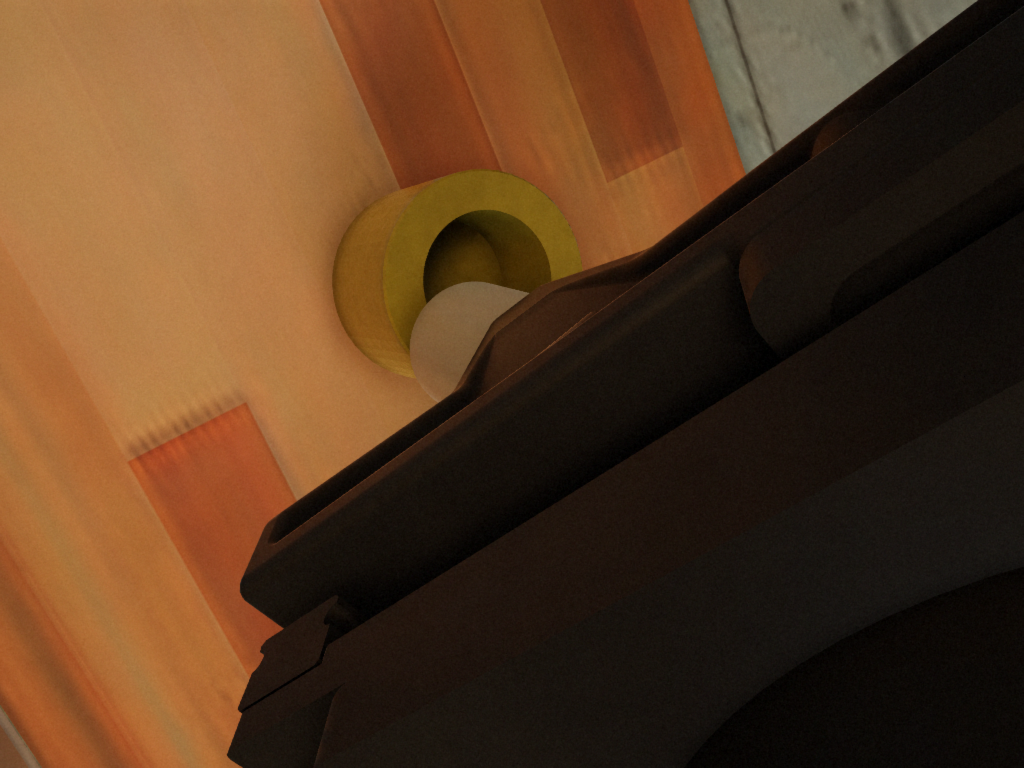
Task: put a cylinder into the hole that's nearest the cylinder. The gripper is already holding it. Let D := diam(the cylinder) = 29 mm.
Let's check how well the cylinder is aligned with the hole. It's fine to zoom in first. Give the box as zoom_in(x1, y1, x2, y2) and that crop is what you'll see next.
zoom_in(200, 100, 710, 610)
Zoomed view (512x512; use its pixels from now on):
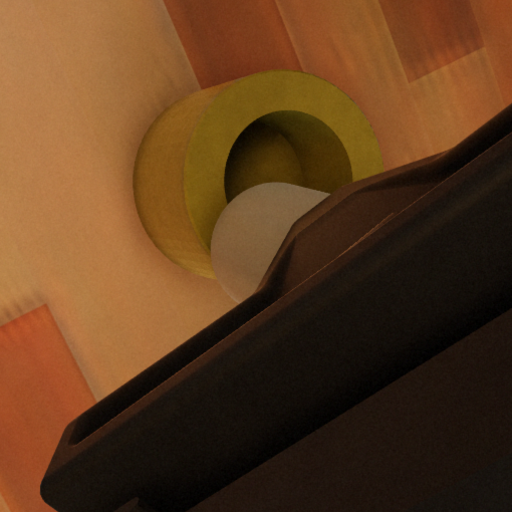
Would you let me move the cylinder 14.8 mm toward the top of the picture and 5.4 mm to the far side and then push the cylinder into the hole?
Not yet. Swing the cylinder's tail end 6 degrees toward the top of the picture and 6 degrees to the far side, pivoting on its leading end. Then make that move, and guide it straight in.
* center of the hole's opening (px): x=290, y=182
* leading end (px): x=274, y=247
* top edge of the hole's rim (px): x=293, y=110
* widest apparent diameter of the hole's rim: 143 px
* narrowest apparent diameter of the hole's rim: 128 px
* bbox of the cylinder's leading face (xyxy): [210, 182, 335, 311]
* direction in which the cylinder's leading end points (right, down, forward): [-0.34, -0.18, 0.92]
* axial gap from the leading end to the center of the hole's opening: 4.3 mm
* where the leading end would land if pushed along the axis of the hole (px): x=266, y=247
